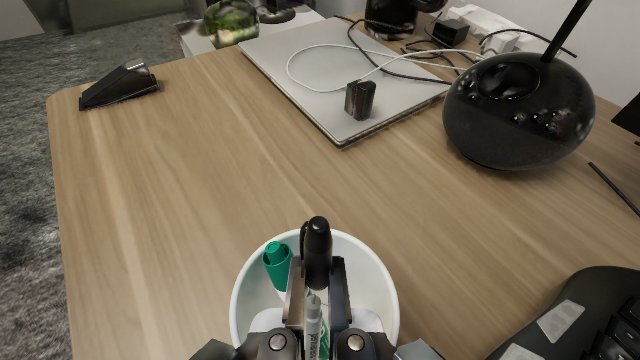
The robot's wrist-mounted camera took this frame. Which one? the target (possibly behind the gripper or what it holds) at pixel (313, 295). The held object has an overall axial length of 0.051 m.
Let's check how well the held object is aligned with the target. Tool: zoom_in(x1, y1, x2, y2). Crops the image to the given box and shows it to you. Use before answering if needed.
zoom_in(260, 240, 360, 340)
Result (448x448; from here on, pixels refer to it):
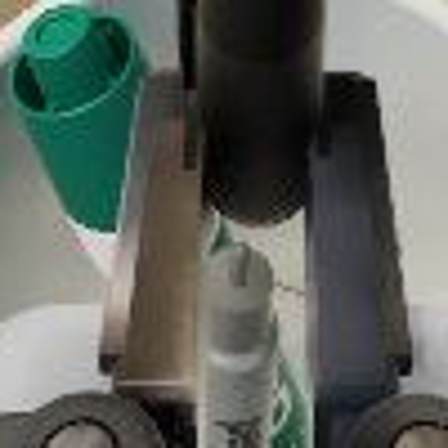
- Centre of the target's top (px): (239, 248)
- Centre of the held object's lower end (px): (258, 169)
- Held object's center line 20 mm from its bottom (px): (259, 90)
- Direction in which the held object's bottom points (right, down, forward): [-0.01, 0.63, 0.77]
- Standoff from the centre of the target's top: 25.9 mm
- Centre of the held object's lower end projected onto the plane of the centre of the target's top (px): (254, 247)
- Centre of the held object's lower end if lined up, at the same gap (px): (241, 171)
